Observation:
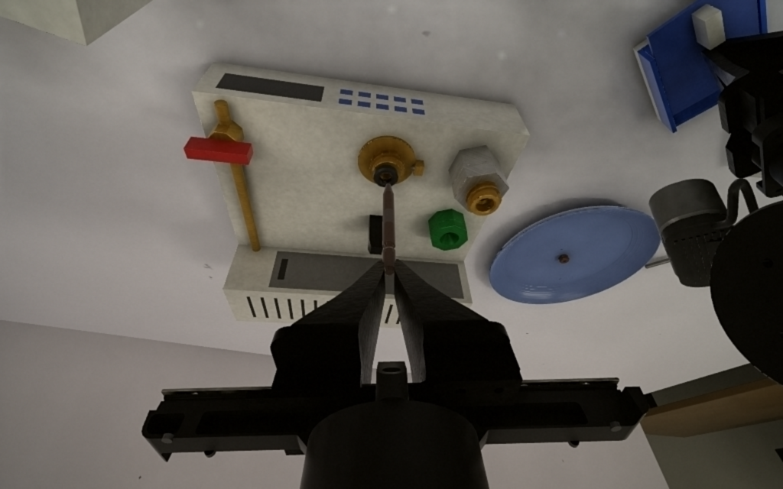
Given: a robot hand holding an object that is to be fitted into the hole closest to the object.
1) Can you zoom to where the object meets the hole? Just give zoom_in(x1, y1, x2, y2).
zoom_in(340, 120, 440, 220)
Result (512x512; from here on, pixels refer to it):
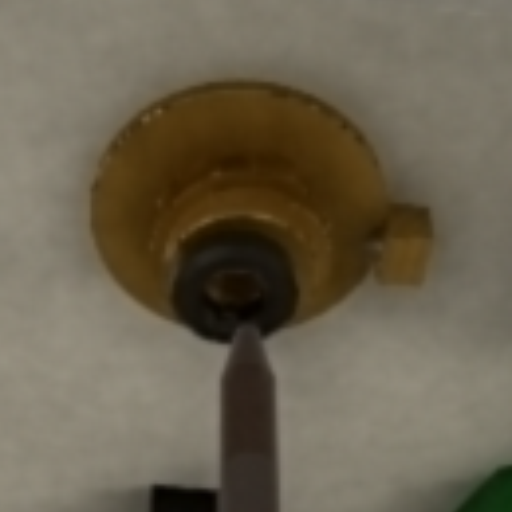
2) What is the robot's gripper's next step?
Shift the object 2 mm to the left. Then push it straight in.
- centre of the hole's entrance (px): (235, 302)
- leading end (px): (247, 333)
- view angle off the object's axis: 38°
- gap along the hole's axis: 6 mm
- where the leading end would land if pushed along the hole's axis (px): (246, 303)
